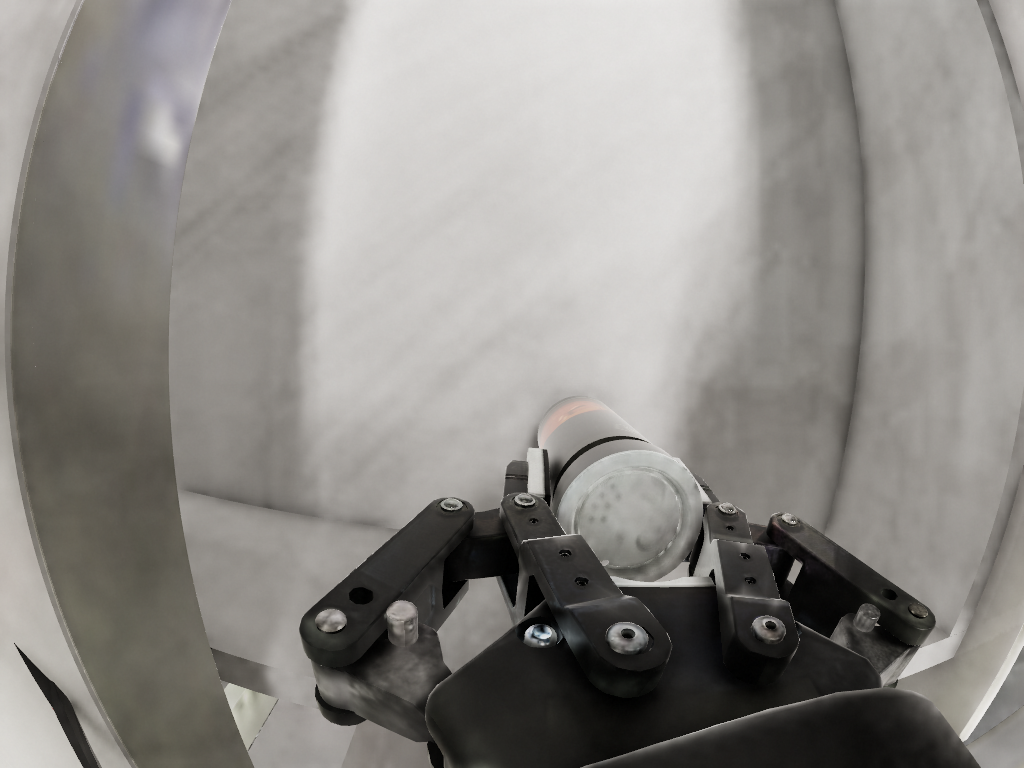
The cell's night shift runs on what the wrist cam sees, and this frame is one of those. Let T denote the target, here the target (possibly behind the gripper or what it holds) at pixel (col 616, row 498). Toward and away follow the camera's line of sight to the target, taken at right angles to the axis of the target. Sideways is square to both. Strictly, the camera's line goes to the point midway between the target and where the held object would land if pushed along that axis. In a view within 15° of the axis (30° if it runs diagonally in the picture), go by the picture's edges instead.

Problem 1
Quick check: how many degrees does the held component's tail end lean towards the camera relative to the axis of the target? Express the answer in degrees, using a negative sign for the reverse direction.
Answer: 1
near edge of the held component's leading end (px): (589, 449)
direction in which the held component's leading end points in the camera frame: [0.02, -0.12, 0.99]
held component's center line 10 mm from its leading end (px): (629, 520)
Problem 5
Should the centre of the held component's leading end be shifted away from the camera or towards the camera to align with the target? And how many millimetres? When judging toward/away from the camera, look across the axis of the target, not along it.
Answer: 2.1 mm away
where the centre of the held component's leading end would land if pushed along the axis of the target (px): (613, 492)
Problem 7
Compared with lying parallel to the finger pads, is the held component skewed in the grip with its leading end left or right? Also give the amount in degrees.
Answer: 0°
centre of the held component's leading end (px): (622, 507)
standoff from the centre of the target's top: 11.8 mm
